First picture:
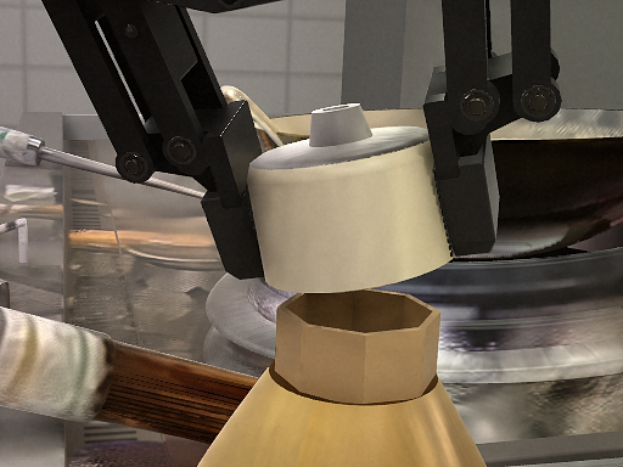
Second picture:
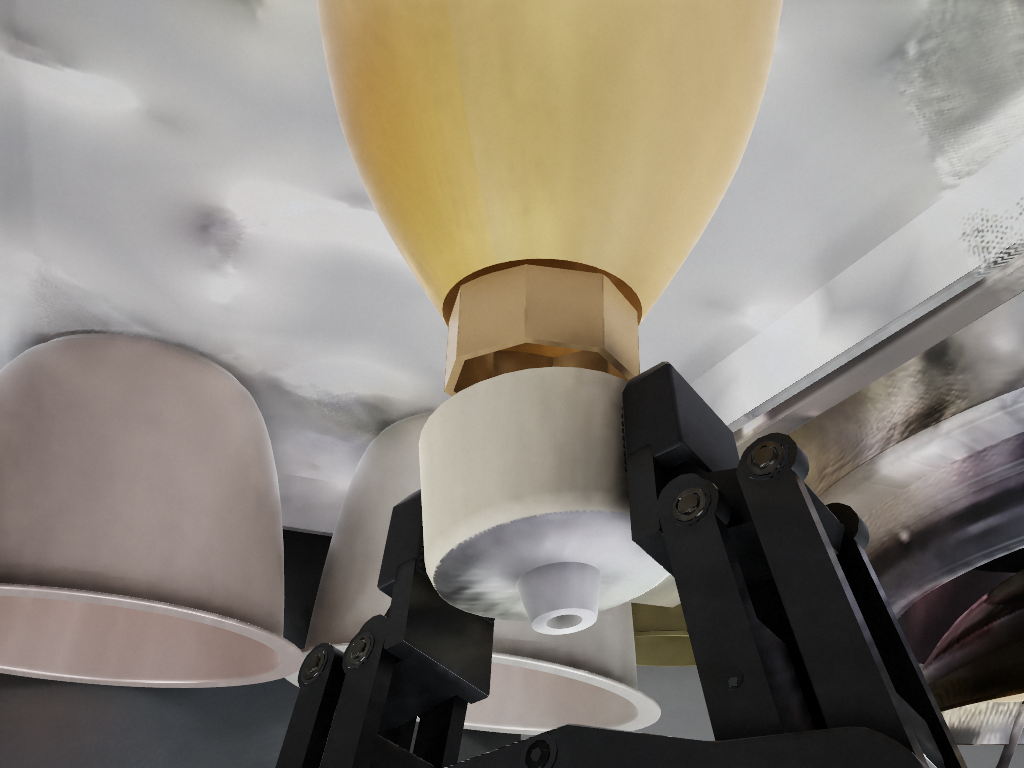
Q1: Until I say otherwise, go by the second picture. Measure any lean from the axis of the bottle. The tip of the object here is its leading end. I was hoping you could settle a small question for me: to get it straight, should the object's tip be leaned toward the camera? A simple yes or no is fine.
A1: Yes
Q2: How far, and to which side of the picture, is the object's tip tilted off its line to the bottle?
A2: 7° to the left
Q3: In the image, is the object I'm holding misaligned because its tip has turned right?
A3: No
